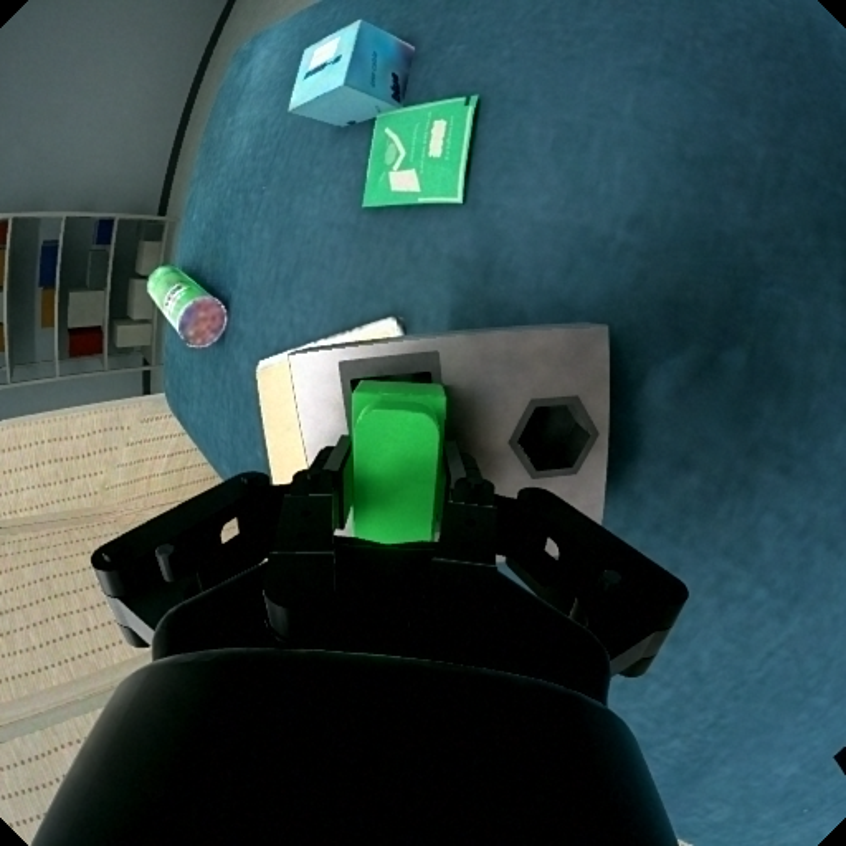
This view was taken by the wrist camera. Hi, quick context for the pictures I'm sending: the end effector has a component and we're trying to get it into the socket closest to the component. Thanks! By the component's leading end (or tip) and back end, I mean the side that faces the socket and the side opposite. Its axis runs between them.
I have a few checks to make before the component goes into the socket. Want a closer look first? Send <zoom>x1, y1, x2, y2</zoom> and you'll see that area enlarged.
<zoom>240, 320, 510, 590</zoom>
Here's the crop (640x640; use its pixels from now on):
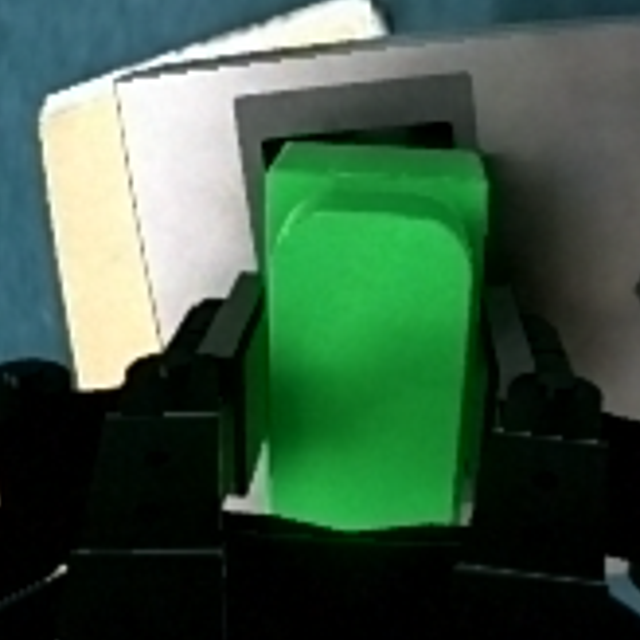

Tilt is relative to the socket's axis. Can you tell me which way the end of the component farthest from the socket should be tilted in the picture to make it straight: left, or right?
Left

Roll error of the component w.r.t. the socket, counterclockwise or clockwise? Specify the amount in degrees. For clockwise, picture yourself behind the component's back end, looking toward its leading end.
clockwise, 9°

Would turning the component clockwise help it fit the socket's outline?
No.

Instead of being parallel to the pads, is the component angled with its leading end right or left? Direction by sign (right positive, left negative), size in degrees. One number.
0

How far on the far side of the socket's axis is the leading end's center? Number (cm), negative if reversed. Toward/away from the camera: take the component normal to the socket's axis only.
0.18

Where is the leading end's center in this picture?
(373, 327)

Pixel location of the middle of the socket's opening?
(376, 311)

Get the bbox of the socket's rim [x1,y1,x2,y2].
[260, 120, 484, 476]

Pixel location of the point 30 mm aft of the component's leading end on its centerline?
(366, 403)

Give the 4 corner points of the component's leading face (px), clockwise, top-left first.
(286, 141), (478, 151), (451, 489), (282, 480)

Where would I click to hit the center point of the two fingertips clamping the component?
(371, 347)

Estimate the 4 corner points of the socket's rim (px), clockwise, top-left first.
(260, 139), (451, 120), (484, 466), (312, 476)

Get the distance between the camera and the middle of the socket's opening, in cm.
16.7 cm

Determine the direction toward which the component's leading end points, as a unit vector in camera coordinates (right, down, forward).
[-0.03, -0.28, 0.96]

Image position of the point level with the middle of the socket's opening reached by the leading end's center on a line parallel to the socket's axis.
(375, 321)

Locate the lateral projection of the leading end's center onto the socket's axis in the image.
(374, 317)
